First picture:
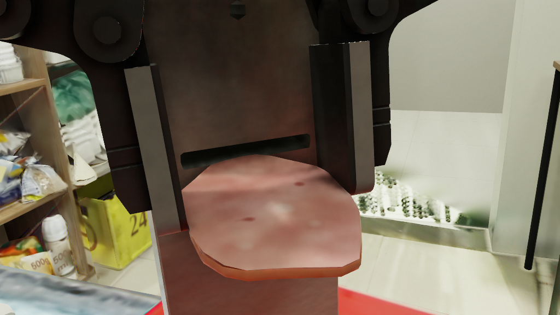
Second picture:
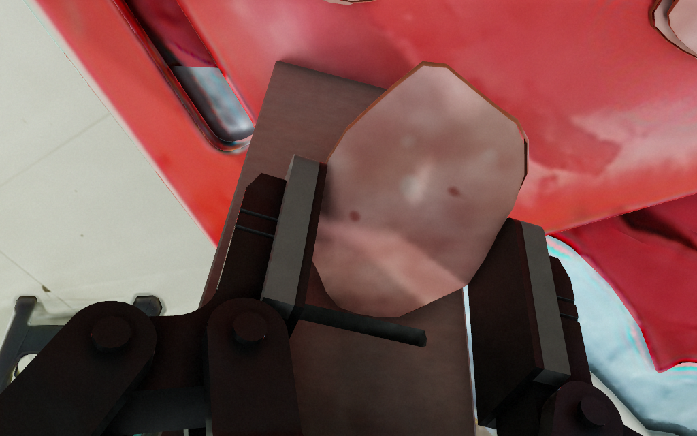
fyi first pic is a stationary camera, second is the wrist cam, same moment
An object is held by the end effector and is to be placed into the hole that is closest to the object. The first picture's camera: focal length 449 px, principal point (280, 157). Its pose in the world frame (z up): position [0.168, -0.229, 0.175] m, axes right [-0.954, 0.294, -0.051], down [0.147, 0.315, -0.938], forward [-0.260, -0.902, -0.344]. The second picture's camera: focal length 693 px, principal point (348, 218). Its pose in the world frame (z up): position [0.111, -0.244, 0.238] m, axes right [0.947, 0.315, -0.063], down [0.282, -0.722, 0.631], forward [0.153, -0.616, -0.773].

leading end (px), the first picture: (232, 161)
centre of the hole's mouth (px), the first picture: (248, 150)
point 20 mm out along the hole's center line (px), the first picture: (270, 171)
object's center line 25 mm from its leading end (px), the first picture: (257, 193)
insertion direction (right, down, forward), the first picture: [-0.36, -0.30, 0.88]
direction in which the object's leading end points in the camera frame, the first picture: [-0.36, -0.32, 0.88]
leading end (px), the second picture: (367, 313)
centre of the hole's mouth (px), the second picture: (338, 319)
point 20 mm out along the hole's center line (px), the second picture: (360, 259)
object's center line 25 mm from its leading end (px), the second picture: (399, 234)
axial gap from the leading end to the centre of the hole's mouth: 2.1 mm
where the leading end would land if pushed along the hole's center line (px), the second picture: (364, 319)
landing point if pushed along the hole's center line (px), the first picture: (230, 159)
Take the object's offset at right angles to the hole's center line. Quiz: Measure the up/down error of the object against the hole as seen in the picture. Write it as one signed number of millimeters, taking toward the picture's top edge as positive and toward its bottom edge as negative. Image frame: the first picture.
-2.3 mm
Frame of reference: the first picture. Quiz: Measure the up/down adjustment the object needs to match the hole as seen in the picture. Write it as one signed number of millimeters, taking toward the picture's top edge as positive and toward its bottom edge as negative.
+2.3 mm
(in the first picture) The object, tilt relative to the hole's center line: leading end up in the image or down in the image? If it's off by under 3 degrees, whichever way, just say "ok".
ok
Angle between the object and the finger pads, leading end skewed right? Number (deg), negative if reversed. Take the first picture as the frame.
-3.7
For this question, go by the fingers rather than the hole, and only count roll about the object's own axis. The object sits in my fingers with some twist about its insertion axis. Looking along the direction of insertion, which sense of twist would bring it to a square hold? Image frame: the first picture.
Clockwise
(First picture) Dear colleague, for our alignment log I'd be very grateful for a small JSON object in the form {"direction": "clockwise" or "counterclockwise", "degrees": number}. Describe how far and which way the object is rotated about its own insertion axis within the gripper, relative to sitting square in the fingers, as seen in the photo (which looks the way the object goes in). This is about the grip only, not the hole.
{"direction": "counterclockwise", "degrees": 1.6}
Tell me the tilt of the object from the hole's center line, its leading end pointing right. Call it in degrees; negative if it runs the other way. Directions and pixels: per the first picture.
0.2
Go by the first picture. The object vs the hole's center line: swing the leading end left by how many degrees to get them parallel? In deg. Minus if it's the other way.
0.2
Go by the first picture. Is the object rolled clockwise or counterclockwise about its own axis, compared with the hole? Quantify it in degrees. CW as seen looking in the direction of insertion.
3.0 degrees counterclockwise
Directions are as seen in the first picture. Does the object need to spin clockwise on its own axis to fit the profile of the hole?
yes
